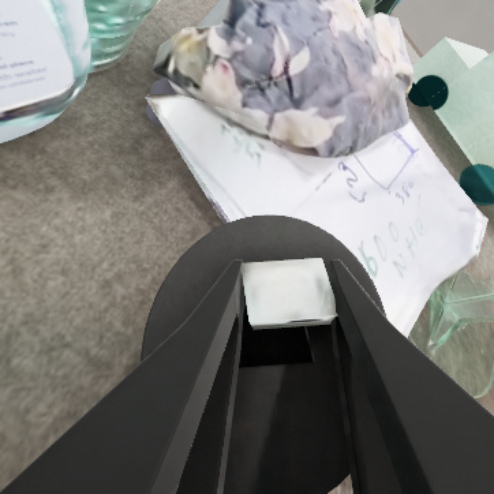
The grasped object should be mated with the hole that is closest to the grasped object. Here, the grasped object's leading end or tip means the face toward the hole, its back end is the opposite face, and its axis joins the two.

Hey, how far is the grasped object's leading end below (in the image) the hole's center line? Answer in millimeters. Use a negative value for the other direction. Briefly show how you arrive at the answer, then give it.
Leading end at (287, 299), hole at (265, 332)
Gap along the axis ≈ 0.8 mm
Pushed straight in, it lands at (287, 300)
Its miss has a component of 31.9 px up in the image
Scale that way ≈ 3.55 px/mm
Offset = 31.9 / 3.55 = 9.0 mm
Answer: -9.0
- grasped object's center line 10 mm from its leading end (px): (288, 293)
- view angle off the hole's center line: 6°
